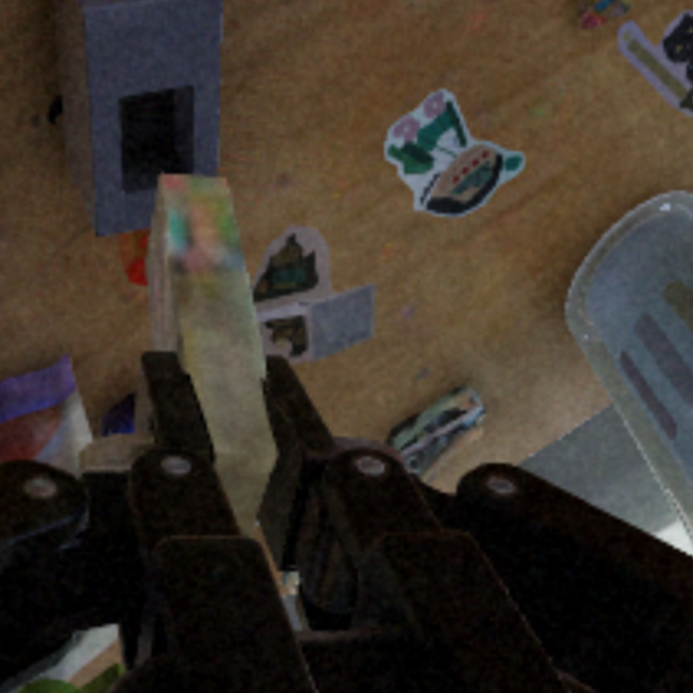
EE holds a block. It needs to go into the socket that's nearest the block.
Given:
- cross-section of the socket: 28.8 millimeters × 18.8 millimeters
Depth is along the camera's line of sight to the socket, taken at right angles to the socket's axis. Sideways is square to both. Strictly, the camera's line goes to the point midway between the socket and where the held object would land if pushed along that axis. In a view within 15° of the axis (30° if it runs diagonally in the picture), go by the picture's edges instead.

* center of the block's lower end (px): (184, 220)
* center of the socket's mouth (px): (157, 140)
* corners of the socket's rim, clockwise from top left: (119, 97), (194, 84), (192, 181), (122, 194)
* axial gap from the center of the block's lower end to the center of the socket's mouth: 30.8 mm
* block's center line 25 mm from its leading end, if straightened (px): (223, 294)
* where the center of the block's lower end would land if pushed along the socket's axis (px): (145, 145)
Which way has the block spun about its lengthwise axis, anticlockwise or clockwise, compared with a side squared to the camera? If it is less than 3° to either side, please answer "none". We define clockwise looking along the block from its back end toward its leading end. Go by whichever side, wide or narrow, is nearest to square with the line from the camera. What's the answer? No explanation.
clockwise
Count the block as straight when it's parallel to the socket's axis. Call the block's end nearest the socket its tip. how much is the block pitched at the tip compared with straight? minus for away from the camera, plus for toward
-6°
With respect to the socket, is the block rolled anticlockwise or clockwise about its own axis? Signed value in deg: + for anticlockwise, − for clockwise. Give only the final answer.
-8
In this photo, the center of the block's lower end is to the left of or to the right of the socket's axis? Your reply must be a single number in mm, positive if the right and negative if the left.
-3.3
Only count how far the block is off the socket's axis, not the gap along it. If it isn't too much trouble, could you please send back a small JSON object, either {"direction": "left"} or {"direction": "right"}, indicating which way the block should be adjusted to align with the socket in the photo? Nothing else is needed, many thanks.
{"direction": "right"}
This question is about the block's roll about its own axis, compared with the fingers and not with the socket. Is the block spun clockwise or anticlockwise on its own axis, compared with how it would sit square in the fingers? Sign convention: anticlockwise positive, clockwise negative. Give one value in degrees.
0
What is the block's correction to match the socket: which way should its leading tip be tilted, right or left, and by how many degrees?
Left, 11 degrees
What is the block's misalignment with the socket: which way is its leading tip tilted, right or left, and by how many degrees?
Right, 11 degrees
